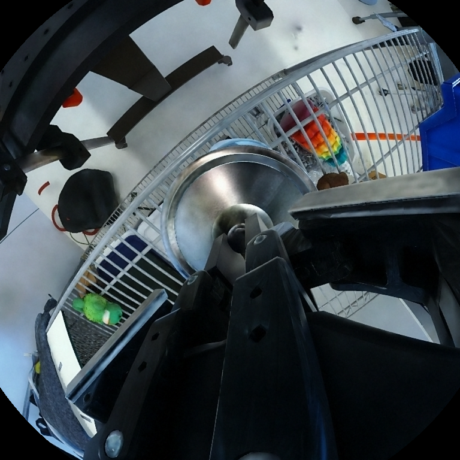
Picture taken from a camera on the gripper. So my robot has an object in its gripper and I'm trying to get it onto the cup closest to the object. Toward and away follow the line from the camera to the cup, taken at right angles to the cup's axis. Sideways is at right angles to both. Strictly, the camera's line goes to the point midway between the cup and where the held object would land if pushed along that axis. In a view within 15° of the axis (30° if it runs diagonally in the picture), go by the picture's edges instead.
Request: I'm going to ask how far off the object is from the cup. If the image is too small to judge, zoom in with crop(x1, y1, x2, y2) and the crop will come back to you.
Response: crop(160, 60, 400, 300)
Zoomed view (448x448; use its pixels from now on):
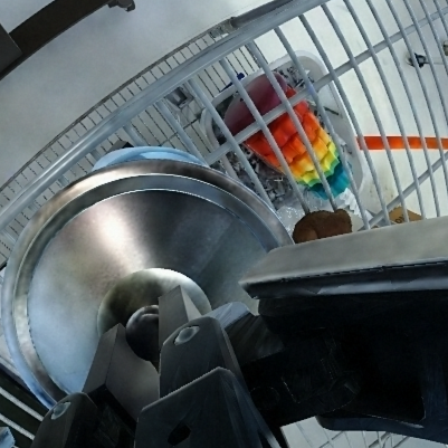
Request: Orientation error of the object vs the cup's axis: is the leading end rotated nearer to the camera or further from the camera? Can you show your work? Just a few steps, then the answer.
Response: Leading end at (155, 320)
10 mm back along its center line: (155, 333)
If it were straight, that would be at (162, 338)
The difference has a component of 7.1 px nearer to the camera
At about 2.77 px/mm, that's 7.1 / 2.77 = 2.6 mm
Its tail end leans asin(2.6 / 10) = 15° that way, so its leading end points further from the camera
Final answer: further
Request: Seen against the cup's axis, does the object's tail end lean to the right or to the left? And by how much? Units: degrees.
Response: left, 5°
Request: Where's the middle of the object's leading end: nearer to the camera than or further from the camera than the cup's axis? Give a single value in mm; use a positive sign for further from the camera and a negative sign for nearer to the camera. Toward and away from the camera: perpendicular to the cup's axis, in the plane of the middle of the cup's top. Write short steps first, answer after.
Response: Leading end at (155, 320), cup at (156, 225)
Gap along the axis ≈ 13.3 mm
Pushed straight on, it lands at (146, 300)
Its miss has a component of 61.2 px further from the camera
Scale that way ≈ 2.73 px/mm
Offset = 61.2 / 2.73 = 22.4 mm
Final answer: 22.4
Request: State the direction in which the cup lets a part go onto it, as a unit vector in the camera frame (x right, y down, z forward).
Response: [-0.16, -0.51, 0.84]
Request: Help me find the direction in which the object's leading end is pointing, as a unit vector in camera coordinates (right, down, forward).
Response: [0.04, -0.35, 0.93]
